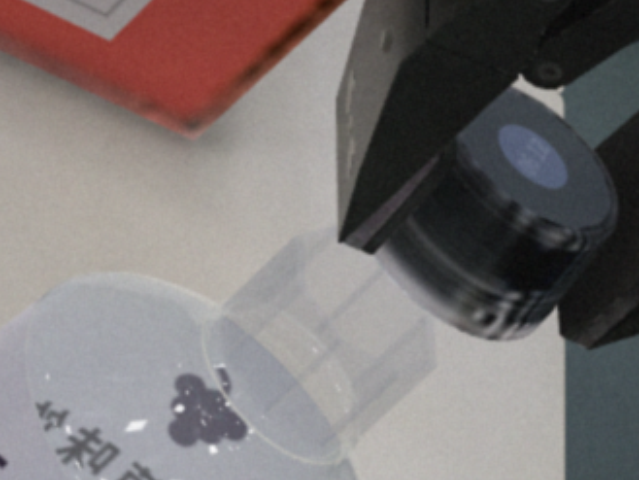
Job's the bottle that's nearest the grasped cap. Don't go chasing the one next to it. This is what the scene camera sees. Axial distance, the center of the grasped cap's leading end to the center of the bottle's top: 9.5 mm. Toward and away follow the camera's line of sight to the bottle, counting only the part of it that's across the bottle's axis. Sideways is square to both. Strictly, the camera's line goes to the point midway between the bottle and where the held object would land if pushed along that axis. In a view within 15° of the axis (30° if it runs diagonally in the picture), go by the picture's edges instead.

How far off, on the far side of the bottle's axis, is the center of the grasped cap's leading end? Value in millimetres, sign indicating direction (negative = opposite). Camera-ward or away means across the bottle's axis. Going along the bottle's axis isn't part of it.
8.5

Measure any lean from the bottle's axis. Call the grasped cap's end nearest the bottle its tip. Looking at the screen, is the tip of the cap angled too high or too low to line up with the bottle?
Too low
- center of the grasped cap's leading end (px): (448, 254)
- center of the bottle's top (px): (367, 300)
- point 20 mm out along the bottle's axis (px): (461, 213)
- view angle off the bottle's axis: 59.9 degrees
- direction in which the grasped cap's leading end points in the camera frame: [-0.55, 0.64, 0.53]
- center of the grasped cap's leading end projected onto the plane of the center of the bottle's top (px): (404, 295)
